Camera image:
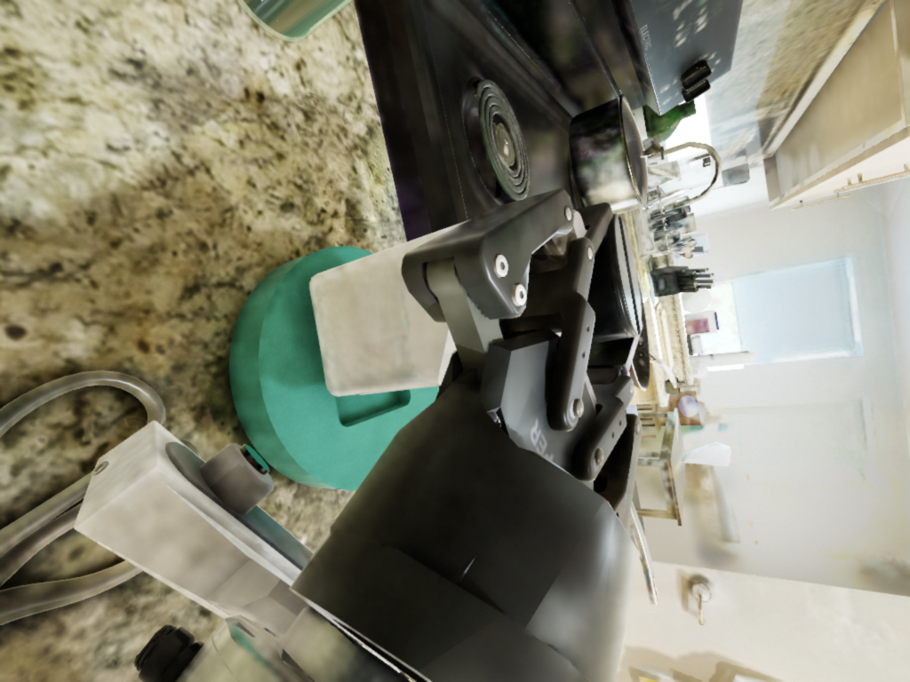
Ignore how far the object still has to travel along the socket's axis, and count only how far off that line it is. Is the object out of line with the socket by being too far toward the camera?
Yes

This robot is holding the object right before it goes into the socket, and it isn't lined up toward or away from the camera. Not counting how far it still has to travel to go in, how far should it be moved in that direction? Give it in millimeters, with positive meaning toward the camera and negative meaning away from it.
-19.0 mm

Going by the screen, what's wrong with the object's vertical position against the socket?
It's high

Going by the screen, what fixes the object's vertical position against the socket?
Bring it lower

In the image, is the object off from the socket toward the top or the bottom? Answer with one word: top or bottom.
top
